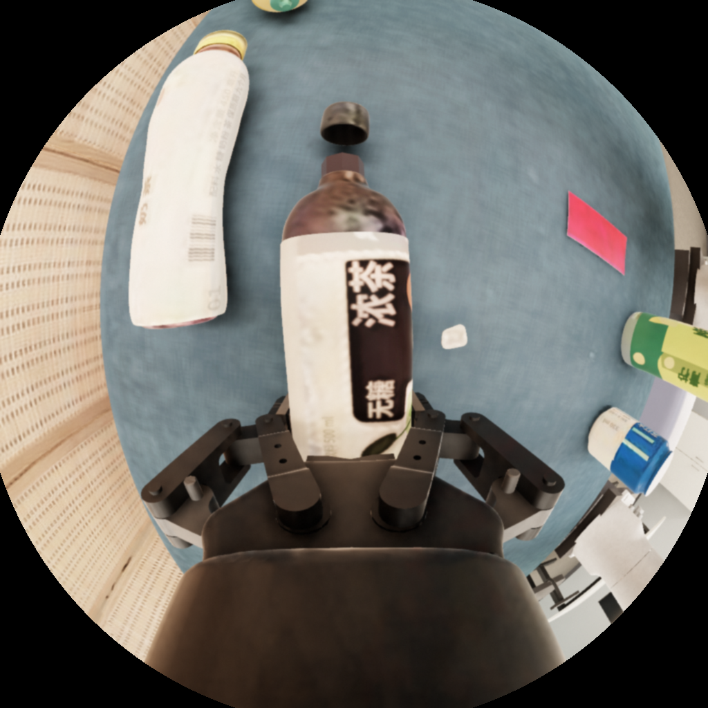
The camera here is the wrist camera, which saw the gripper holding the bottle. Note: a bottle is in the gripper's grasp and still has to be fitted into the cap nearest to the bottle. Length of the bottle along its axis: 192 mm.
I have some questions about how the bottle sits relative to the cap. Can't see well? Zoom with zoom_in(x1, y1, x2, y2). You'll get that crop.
zoom_in(220, 80, 450, 310)
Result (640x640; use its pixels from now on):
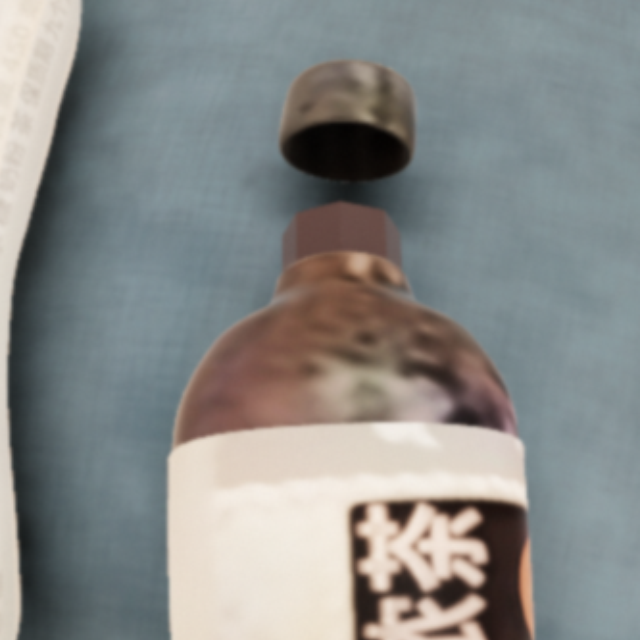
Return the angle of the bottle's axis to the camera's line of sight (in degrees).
56
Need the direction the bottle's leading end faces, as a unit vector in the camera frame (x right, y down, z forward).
[-0.03, -0.99, -0.15]
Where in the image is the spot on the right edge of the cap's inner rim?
x=406, y=158
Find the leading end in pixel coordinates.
x=341, y=232
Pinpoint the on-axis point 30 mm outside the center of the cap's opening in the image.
x=334, y=272
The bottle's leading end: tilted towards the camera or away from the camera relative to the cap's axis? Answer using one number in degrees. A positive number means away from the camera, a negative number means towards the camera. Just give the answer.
7
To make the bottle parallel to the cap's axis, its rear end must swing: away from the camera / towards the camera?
away
